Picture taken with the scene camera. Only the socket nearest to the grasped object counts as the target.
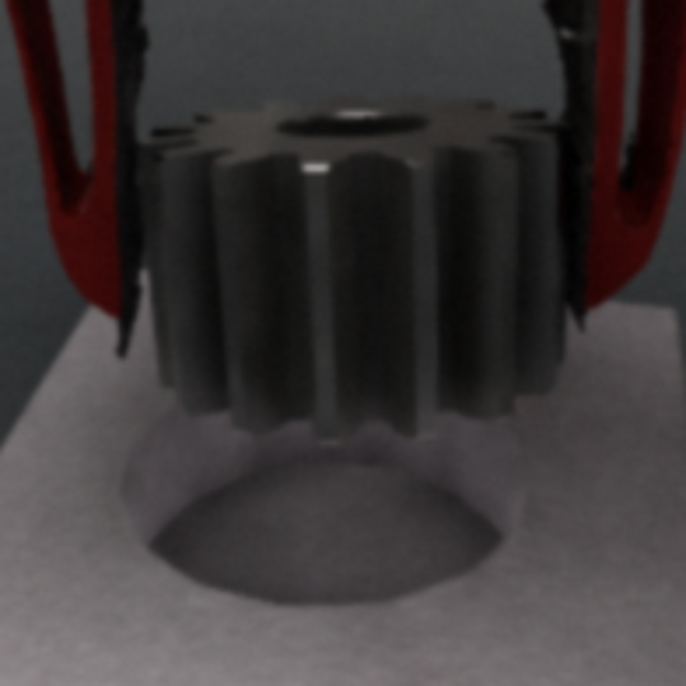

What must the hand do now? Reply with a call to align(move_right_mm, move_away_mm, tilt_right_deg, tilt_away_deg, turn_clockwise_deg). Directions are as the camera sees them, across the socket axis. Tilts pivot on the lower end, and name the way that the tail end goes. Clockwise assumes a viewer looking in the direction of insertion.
align(-4.0, -1.1, 2, -11, 0)
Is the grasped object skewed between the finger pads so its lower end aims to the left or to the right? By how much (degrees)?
0°
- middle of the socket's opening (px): [325, 469]
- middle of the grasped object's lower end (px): [361, 363]
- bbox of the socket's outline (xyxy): [122, 363, 527, 605]
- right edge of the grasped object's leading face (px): [562, 358]
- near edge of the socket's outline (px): [323, 607]
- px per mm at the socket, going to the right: 9.0
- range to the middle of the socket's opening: 13.8 cm
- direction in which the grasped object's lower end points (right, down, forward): [0.03, 0.84, 0.54]
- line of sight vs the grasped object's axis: 70°
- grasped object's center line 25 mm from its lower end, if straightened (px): [363, 142]
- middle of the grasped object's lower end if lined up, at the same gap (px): [323, 369]
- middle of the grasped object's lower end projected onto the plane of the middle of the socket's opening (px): [361, 463]
